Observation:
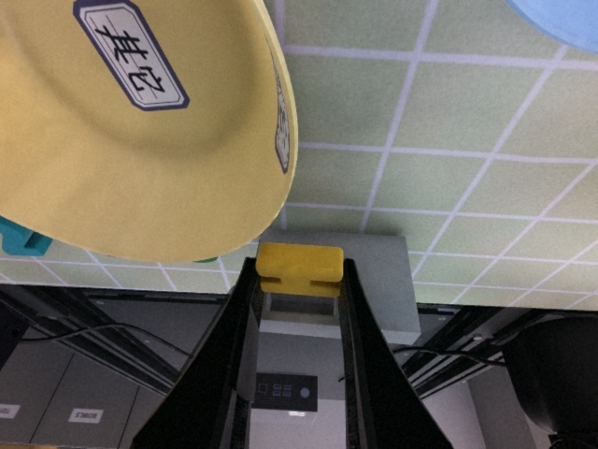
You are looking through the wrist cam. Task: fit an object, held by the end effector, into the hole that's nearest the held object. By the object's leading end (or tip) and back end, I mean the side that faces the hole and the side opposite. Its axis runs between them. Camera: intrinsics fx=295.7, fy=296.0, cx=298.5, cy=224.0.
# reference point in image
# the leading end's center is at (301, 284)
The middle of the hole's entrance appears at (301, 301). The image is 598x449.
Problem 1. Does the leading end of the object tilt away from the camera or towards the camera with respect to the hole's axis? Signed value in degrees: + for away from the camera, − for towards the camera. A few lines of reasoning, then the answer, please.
If it were straight, the object would be seen about 28° from end-on
It's seen about 29° from end-on
Its back end leans 29 - 28 = 1° away from the camera, so its leading end points towards the camera
=> -1

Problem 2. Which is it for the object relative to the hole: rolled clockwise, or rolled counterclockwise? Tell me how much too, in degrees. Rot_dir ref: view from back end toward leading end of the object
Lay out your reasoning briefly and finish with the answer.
Across its leading end, its midline runs from (264, 281) to (338, 287)
Matched to the hole, that would run from (264, 281) to (338, 286)
So it's rolled about 1° clockwise
=> 1° clockwise

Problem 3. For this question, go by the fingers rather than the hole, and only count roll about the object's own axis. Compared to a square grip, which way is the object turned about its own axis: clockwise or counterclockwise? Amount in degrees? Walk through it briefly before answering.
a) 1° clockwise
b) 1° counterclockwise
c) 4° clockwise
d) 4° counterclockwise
Across its leading end, its midline runs from (264, 281) to (338, 287)
Square in the fingers, that would run from (263, 283) to (338, 284)
So it's rolled about 4° clockwise
=> c

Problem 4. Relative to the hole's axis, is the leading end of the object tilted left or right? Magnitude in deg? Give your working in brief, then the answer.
Leading end at (301, 284)
20 mm back along its center line: (299, 259)
If it were straight, that would be at (299, 259)
The difference has a component of 0.2 px left
At about 2.55 px/mm, that's 0.2 / 2.55 = 0.1 mm
Its back end leans asin(0.1 / 20) = 0° that way
=> 0°

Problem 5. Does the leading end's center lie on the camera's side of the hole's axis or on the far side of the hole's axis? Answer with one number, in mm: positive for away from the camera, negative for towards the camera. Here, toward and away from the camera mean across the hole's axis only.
-1.8

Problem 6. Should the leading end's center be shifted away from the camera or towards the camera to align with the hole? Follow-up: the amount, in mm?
1.8 mm away

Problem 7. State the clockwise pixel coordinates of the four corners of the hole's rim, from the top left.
(268, 288), (335, 293), (335, 316), (265, 310)

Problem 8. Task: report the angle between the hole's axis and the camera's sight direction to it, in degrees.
24

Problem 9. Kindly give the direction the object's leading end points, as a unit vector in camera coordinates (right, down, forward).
[0.03, 0.64, 0.76]

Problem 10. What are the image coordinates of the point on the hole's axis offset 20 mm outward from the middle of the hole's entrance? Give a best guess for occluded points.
(299, 282)

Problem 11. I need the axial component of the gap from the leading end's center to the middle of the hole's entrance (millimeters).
22.3

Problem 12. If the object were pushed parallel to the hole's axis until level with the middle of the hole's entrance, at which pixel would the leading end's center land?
(302, 305)

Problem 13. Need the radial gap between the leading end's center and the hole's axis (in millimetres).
1.9
